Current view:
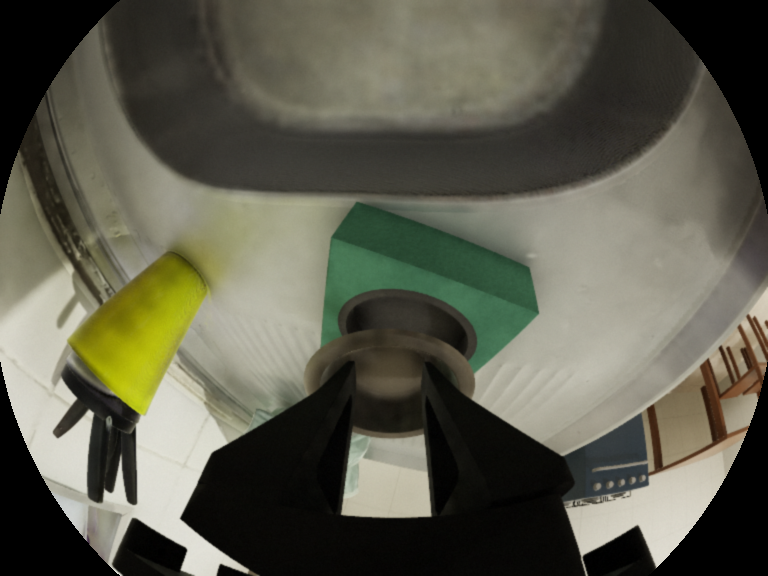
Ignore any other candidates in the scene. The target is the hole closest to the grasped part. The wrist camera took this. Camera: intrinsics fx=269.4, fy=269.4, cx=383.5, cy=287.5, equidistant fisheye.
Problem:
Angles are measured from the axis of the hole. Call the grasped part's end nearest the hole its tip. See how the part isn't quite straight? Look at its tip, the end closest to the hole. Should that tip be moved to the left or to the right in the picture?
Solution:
Right
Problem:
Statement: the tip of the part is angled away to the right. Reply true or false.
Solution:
false
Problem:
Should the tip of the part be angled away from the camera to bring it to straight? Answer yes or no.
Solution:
no
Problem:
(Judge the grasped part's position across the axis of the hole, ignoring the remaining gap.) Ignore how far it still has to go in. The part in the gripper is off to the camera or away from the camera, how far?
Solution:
Away from the camera, 9.6 mm.
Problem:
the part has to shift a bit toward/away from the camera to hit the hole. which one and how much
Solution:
toward, 9.6 mm
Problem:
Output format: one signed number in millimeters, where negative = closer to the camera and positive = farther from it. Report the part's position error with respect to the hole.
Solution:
9.6
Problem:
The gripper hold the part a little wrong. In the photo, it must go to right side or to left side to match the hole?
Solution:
Right side
